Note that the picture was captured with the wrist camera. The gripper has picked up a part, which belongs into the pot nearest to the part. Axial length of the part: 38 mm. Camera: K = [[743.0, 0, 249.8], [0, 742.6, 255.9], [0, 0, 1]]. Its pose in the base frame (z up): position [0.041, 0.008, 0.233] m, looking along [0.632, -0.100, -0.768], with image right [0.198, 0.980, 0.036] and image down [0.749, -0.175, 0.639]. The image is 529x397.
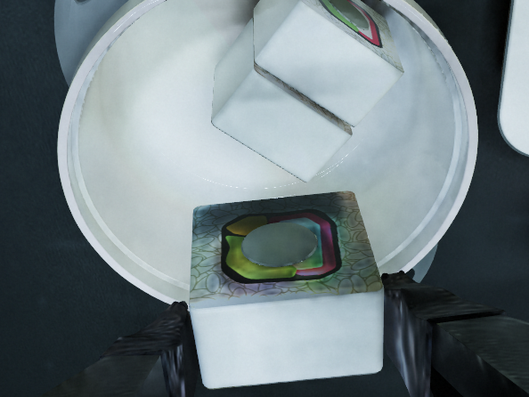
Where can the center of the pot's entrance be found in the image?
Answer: (268, 174)

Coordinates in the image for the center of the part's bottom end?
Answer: (276, 236)

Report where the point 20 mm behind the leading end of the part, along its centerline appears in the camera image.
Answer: (283, 287)

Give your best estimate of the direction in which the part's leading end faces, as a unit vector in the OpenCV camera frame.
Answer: [-0.04, -0.58, 0.82]

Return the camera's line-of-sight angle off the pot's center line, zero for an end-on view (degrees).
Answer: 34

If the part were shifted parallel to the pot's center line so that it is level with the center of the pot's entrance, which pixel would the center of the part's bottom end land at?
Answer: (268, 153)

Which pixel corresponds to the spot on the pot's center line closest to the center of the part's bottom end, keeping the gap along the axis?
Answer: (277, 258)

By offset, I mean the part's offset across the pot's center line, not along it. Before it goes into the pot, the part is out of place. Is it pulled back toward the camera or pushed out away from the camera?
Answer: Pulled back

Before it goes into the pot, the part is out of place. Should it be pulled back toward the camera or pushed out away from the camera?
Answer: Pushed out

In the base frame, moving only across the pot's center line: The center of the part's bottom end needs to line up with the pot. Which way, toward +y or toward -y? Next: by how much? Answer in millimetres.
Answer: 1.1 mm -y

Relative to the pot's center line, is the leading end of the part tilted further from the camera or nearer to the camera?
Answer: Further

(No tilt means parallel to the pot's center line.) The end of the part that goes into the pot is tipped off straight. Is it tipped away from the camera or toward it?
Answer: away

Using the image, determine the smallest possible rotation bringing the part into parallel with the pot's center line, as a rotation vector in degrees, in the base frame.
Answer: [1, 4, 0]

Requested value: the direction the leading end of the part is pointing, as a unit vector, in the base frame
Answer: [0.08, -0.02, -1.00]

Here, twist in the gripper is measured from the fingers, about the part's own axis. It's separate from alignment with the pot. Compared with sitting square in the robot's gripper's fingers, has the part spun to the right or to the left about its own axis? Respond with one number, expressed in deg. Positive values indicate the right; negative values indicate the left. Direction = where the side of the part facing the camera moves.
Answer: 0

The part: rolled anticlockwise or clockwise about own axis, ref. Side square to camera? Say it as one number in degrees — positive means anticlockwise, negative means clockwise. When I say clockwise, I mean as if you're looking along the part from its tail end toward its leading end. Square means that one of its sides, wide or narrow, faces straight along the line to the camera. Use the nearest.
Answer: -2
